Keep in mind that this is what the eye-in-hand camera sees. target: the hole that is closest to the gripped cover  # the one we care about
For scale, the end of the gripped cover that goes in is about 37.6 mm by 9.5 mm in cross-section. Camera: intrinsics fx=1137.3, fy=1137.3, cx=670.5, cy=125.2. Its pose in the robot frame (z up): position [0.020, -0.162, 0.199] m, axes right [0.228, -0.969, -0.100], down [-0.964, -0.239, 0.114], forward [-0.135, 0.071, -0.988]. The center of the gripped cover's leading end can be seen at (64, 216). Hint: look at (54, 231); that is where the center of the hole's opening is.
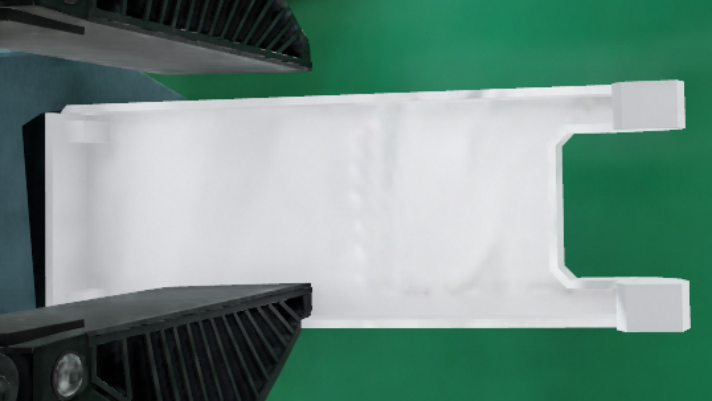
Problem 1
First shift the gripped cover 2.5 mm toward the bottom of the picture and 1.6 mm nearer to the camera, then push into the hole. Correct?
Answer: Not yet. Tilt the gripped cover's tail end 3° further from the camera, pivoting on its leading end. Roll it 8° anticlockwise, as seen from its tail end. Then make that move, and push it straight in.
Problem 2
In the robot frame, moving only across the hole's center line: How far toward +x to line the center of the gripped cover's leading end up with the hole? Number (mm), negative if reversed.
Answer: -2.1
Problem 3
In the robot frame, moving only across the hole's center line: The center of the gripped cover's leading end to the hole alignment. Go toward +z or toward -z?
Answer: +z
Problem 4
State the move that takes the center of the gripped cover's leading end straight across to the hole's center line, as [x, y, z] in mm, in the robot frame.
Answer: [-2.1, -0.5, 2.0]
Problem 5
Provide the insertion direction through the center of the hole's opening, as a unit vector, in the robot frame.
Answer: [-0.25, 0.97, 0.00]
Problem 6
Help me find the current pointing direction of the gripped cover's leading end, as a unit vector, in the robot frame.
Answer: [-0.28, 0.96, -0.05]
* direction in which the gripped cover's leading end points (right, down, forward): [-0.99, 0.03, 0.16]
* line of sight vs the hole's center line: 56°
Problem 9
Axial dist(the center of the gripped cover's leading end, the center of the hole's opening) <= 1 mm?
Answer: yes
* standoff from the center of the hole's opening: 0.7 mm
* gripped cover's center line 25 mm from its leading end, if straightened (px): (205, 216)
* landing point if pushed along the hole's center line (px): (60, 216)
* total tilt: 4°
